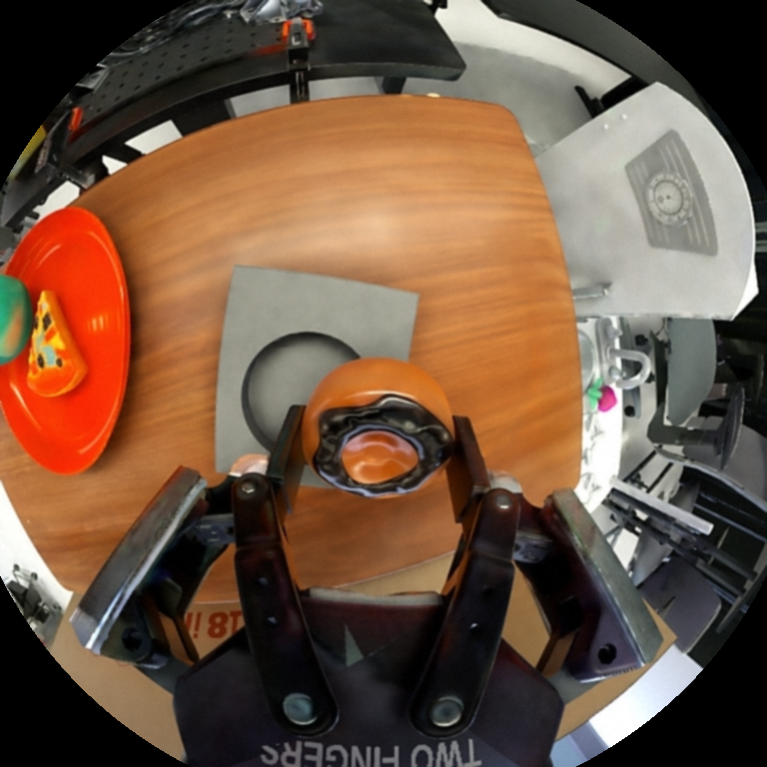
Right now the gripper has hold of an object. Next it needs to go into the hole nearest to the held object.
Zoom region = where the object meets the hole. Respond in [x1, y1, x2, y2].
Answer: [60, 200, 530, 670]
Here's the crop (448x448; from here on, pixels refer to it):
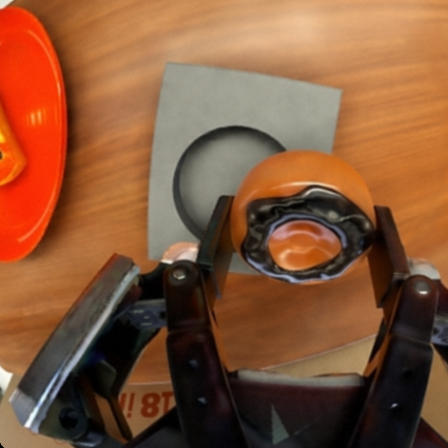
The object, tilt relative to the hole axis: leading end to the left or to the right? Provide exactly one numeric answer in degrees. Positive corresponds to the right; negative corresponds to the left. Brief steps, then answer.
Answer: Leading end at (303, 205)
20 mm back along its center line: (302, 236)
If it were straight, that would be at (312, 219)
The difference has a component of 9.3 px to the left
At about 2.53 px/mm, that's 9.3 / 2.53 = 3.7 mm
Its back end leans asin(3.7 / 20) = 11° that way, so its leading end points to the right
Answer: +11
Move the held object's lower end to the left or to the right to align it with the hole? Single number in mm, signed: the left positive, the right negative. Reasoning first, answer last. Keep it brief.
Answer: Leading end at (303, 205), hole at (236, 192)
Gap along the axis ≈ 15.6 mm
Pushed straight in, it lands at (298, 197)
Its miss has a component of 62.1 px to the right
Scale that way ≈ 2.01 px/mm
Offset = 62.1 / 2.01 = 30.9 mm
Answer: +30.9
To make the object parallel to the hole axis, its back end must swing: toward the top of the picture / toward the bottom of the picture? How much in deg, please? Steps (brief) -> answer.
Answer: Leading end at (303, 205)
20 mm back along its center line: (302, 236)
If it were straight, that would be at (312, 219)
The difference has a component of 18.3 px toward the bottom of the picture
At about 2.4 px/mm, that's 18.3 / 2.4 = 7.6 mm
Its back end leans asin(7.6 / 20) = 22° that way, so its leading end points toward the top of the picture
Answer: up, 22°
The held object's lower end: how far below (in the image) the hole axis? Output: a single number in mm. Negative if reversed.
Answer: +3.9
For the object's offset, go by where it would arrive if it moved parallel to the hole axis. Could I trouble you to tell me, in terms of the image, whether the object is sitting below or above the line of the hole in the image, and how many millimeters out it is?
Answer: Below, 3.9 mm
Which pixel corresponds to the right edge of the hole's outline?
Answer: (301, 189)
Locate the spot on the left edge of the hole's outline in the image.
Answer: (172, 194)
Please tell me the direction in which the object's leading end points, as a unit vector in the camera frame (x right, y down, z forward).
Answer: [0.01, -0.53, 0.85]
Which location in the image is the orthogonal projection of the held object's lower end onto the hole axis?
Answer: (233, 200)
